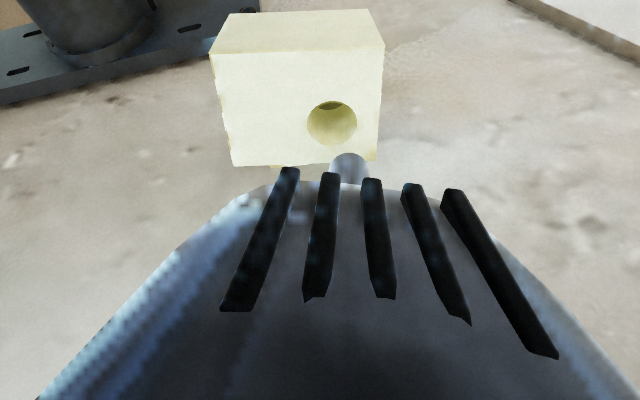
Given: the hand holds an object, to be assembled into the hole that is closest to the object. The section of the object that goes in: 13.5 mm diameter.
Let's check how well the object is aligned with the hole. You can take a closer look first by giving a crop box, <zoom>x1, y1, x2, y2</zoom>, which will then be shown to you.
<zoom>230, 80, 440, 290</zoom>
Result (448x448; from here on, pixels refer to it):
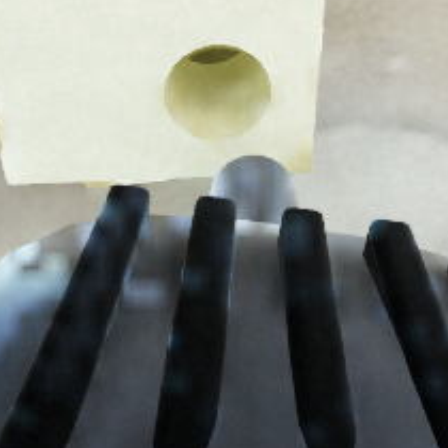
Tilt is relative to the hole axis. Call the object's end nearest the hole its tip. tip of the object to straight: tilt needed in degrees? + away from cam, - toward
-14°
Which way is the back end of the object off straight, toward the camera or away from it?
Toward the camera, by 14°.
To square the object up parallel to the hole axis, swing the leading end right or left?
Left
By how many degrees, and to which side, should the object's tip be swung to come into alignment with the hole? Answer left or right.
4 degrees, left
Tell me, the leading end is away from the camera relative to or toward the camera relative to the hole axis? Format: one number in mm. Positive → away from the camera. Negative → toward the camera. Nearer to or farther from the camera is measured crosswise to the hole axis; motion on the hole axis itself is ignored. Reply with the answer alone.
10.3
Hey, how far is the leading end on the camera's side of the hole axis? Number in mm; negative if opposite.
-10.3
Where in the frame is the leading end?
(253, 192)
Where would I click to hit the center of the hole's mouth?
(217, 94)
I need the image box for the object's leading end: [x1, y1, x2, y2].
[211, 152, 296, 230]
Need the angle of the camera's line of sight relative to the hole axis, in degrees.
30
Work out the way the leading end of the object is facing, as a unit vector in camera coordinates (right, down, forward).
[0.08, -0.45, 0.89]
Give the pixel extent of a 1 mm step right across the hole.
7.1
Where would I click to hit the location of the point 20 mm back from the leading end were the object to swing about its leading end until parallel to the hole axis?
(268, 290)
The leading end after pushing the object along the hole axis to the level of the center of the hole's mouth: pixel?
(247, 152)
